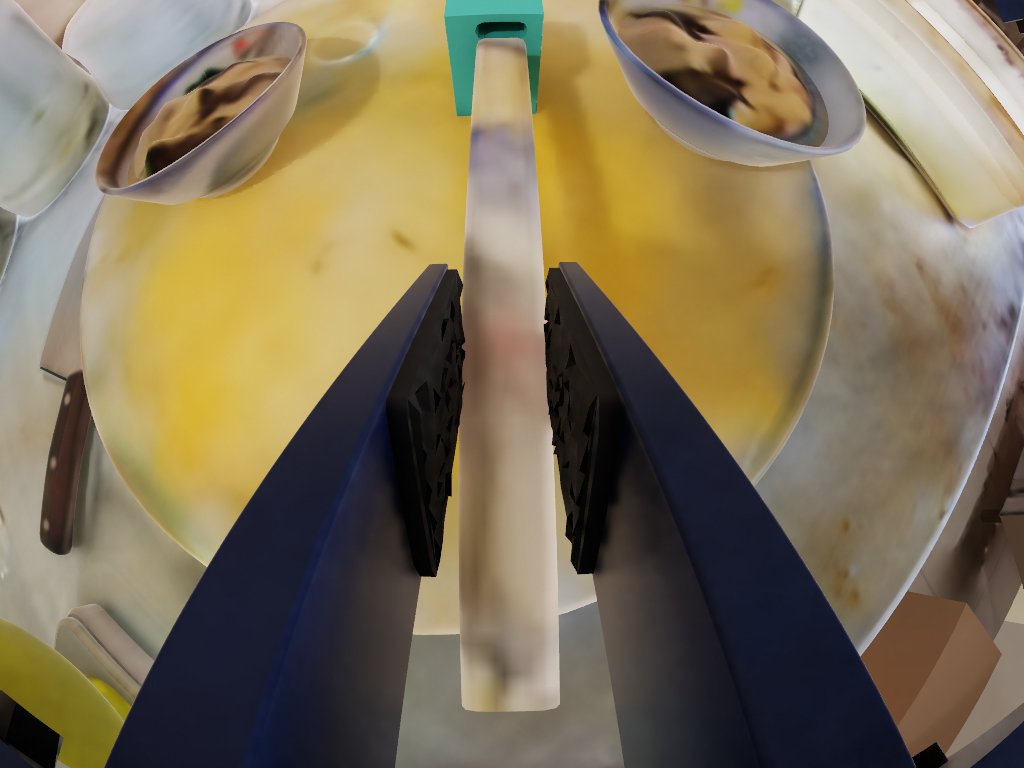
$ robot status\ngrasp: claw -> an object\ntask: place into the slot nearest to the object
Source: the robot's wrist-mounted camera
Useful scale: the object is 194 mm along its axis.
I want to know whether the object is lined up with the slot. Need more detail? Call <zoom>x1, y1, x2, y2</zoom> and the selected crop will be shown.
<zoom>420, 0, 650, 230</zoom>
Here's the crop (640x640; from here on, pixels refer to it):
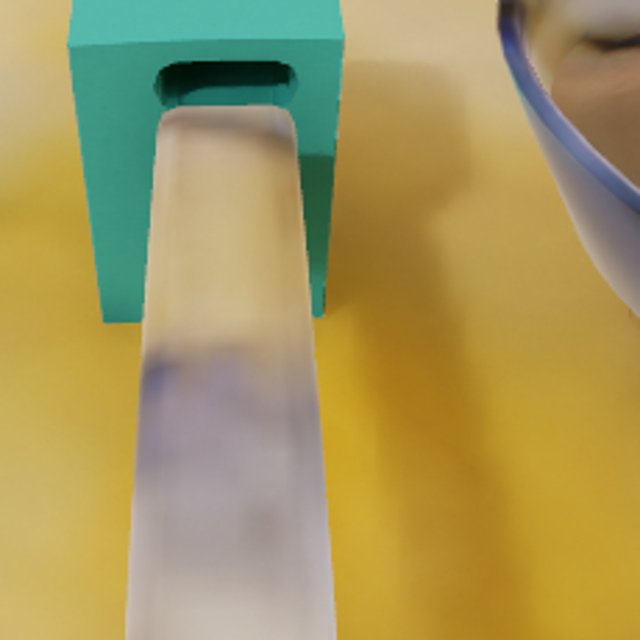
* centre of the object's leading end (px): x=226, y=126
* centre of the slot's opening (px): x=226, y=85
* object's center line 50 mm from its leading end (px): x=227, y=338
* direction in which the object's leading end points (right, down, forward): [-0.02, -0.94, 0.34]
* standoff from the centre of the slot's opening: 15 mm
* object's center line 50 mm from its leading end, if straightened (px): x=233, y=385
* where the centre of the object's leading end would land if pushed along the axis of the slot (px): x=224, y=70
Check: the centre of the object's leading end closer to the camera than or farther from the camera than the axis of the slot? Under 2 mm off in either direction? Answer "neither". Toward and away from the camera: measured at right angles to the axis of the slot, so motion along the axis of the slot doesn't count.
closer
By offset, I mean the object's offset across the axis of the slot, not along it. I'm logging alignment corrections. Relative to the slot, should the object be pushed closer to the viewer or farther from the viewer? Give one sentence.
It should be pushed farther from the viewer.
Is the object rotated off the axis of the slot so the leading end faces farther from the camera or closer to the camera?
farther
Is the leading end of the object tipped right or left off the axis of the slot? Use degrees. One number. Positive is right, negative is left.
+1
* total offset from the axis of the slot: 3 mm
